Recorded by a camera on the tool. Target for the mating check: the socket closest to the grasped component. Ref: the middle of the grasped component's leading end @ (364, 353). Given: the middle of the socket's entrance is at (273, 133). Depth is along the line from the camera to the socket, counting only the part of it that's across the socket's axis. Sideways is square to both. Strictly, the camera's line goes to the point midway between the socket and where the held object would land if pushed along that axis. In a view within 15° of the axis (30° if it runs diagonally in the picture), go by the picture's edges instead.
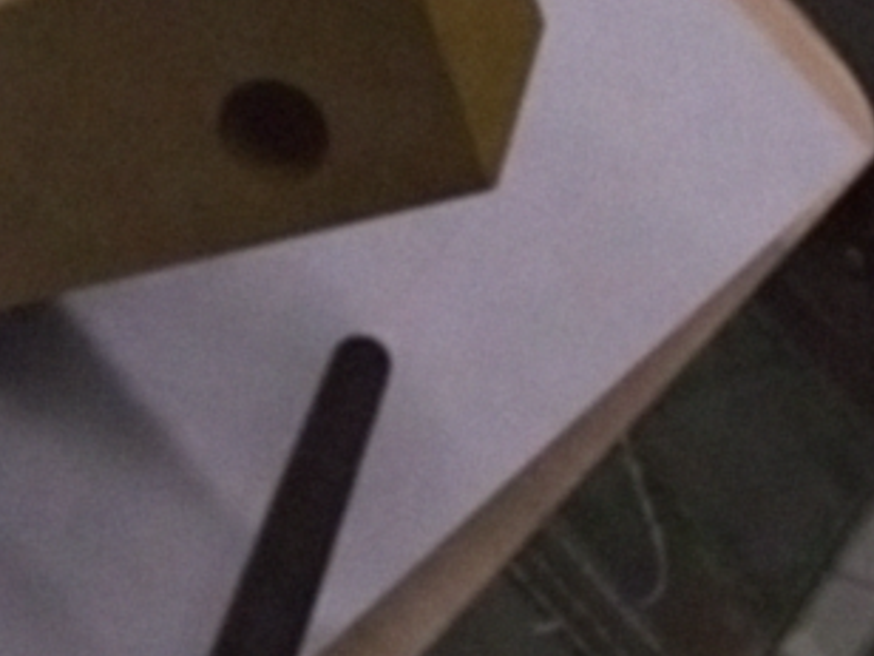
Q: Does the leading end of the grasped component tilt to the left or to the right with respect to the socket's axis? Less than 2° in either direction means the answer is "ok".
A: ok

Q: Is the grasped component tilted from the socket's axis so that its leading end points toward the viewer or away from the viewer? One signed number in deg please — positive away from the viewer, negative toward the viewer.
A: 1.0

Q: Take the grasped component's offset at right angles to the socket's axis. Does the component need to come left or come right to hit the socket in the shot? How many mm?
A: Left, 10.2 mm

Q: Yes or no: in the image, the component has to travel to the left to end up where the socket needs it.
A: Yes

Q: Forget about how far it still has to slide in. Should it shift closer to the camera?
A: Yes

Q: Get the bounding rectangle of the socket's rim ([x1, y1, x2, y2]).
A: [218, 78, 329, 185]

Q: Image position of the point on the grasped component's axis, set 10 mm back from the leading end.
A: (328, 452)

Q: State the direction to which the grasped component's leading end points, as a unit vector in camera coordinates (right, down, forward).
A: [0.23, -0.65, 0.72]

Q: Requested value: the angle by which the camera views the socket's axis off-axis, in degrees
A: 31.5

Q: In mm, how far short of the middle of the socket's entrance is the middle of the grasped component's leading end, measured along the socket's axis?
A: 1.6 mm

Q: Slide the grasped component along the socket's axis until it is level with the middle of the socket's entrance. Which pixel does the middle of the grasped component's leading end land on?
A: (370, 338)

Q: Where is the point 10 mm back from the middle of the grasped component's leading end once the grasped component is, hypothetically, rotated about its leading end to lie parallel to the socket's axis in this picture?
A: (327, 454)
